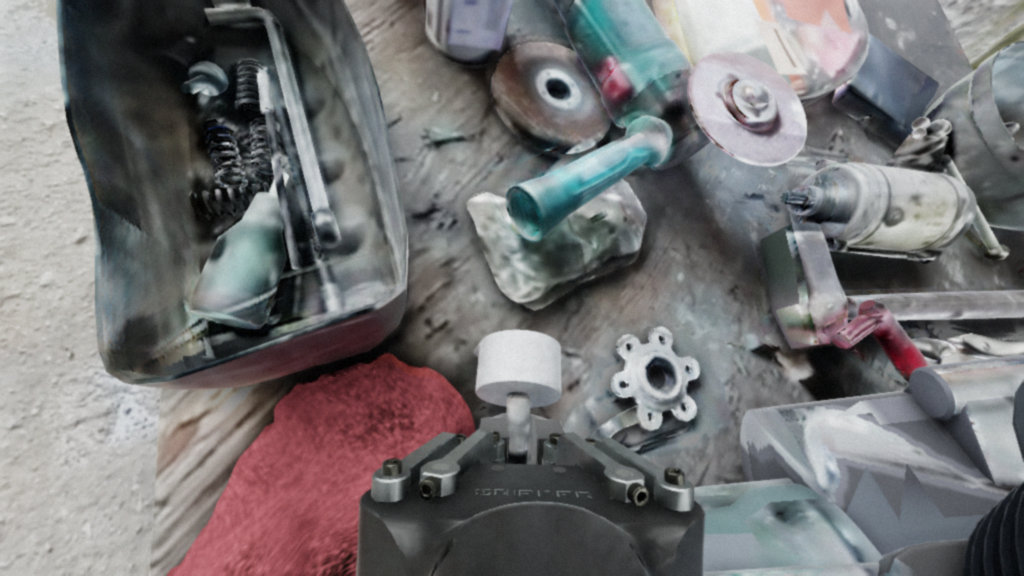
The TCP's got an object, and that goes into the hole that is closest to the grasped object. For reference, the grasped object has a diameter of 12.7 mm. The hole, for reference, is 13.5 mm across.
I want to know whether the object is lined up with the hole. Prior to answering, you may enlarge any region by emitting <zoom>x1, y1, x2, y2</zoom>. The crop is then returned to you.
<zoom>470, 370, 580, 480</zoom>
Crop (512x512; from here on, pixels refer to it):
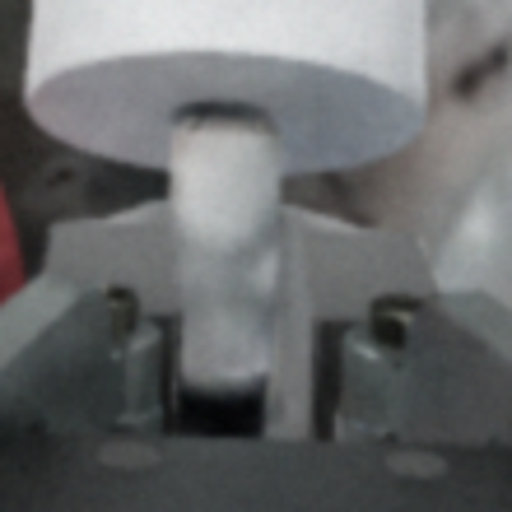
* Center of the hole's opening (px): (224, 118)
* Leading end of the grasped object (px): (227, 118)
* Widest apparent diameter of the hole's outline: 113 px
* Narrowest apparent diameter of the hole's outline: 35 px
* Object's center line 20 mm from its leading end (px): (221, 299)
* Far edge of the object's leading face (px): (227, 119)
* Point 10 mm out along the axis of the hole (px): (220, 203)
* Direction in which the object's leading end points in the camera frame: [0.04, -0.97, 0.26]
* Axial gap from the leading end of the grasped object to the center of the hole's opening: 1 mm
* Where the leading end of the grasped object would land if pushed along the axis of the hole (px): (228, 106)
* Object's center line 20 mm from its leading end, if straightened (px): (220, 295)
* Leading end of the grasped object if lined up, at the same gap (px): (223, 131)
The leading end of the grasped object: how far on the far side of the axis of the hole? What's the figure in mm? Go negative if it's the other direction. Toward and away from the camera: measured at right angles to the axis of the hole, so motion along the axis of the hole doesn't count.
-5
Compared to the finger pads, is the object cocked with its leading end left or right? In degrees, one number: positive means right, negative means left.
0
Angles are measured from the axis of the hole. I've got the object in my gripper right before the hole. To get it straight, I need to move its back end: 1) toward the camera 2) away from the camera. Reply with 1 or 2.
1
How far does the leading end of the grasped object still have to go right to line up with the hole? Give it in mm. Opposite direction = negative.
0
